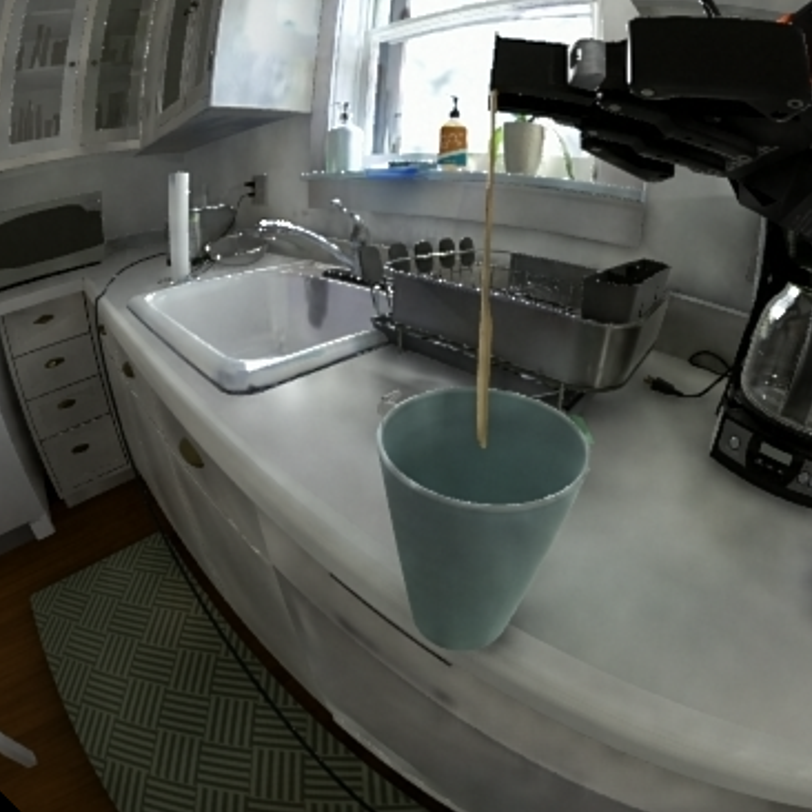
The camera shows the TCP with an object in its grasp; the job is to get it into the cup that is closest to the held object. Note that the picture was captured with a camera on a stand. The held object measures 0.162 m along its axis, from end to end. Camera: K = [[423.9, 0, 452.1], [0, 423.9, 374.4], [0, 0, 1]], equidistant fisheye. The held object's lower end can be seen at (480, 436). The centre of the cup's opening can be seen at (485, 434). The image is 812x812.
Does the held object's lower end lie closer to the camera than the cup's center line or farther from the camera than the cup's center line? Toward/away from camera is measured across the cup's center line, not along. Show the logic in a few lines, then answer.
Leading end at (480, 436), cup at (485, 434)
Gap along the axis ≈ 4.6 mm
Pushed straight in, it lands at (479, 446)
Its miss has a component of 12.3 px closer to the camera
Scale that way ≈ 1.37 px/mm
Offset = 12.3 / 1.37 = 9.0 mm
So: closer
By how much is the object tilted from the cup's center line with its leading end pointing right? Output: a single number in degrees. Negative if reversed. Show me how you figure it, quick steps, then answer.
Leading end at (480, 436)
50 mm back along its center line: (488, 304)
If it were straight, that would be at (495, 310)
The difference has a component of 8.3 px left
At about 2.87 px/mm, that's 8.3 / 2.87 = 2.9 mm
Its upper end leans asin(2.9 / 50) = 3° that way, so its leading end points right
So: 3
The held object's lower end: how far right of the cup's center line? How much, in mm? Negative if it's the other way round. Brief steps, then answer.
Leading end at (480, 436), cup at (485, 434)
Gap along the axis ≈ 4.6 mm
Pushed straight in, it lands at (479, 446)
Its miss has a component of 4.5 px left
Scale that way ≈ 2.51 px/mm
Offset = 4.5 / 2.51 = 1.8 mm
So: -1.8
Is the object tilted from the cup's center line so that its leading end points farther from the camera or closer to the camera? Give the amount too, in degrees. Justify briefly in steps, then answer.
If it were straight, the object would be seen about 57° from end-on
It's seen about 70° from end-on
Its upper end leans 70 - 57 = 13° farther from the camera, so its leading end points closer to the camera
So: 13° closer
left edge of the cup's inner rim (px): (385, 421)
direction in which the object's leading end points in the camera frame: [-0.04, 0.98, 0.20]
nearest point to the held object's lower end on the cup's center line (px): (486, 425)
